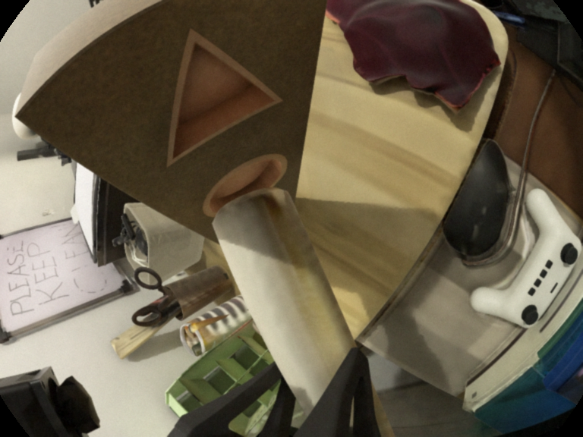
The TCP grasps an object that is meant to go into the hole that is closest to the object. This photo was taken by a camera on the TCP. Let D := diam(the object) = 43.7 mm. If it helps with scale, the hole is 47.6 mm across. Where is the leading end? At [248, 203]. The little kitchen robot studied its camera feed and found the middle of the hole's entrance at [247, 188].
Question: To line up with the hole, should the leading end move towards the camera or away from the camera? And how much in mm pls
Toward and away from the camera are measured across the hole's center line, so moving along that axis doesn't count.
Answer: away, 5.7 mm

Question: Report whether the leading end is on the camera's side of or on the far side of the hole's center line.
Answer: camera's side

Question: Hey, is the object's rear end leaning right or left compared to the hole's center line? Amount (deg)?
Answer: left, 11°

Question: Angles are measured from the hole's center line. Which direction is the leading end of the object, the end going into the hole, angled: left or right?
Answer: right

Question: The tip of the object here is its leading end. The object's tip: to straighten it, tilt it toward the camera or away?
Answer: Away, by 5°.

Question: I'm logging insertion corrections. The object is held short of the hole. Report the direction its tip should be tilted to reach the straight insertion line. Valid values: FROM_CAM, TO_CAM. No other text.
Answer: FROM_CAM

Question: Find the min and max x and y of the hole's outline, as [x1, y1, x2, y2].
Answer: [209, 159, 281, 213]

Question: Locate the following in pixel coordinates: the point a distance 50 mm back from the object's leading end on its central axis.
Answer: [286, 289]

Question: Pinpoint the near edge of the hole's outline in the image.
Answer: [237, 171]

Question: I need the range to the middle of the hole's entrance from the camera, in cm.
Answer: 13.5 cm

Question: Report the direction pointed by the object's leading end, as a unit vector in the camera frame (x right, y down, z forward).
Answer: [-0.40, -0.91, 0.11]

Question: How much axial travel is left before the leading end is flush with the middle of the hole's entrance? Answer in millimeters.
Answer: 9.9 mm

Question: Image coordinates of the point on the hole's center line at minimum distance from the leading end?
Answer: [256, 201]

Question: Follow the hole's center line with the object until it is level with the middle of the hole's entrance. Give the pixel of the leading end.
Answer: [239, 188]

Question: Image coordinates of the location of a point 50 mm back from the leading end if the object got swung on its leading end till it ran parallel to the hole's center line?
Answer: [301, 282]
